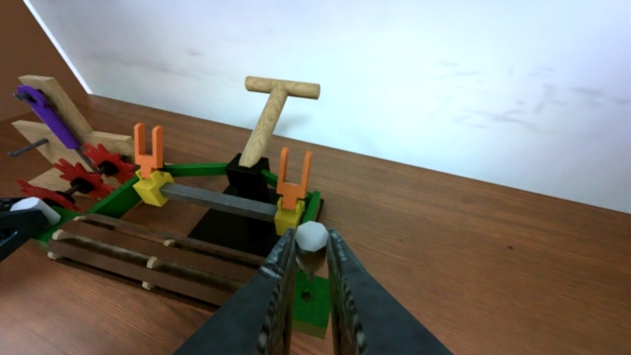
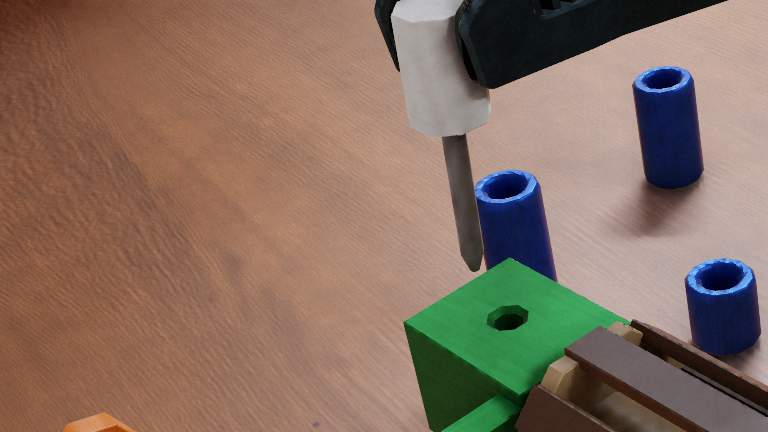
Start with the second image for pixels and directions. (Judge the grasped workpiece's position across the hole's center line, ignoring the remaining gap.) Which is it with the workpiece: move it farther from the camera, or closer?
Move it farther from the camera, 1.3 mm.
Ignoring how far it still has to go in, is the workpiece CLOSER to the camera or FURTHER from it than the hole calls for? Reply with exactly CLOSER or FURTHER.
CLOSER
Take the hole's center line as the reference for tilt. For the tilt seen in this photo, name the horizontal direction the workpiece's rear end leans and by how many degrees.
Right, 2°
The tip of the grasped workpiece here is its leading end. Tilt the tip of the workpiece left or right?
Right
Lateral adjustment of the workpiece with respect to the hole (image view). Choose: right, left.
Right
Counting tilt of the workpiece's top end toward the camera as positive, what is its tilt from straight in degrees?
-2°
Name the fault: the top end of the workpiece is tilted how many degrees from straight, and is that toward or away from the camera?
2 degrees away from the camera
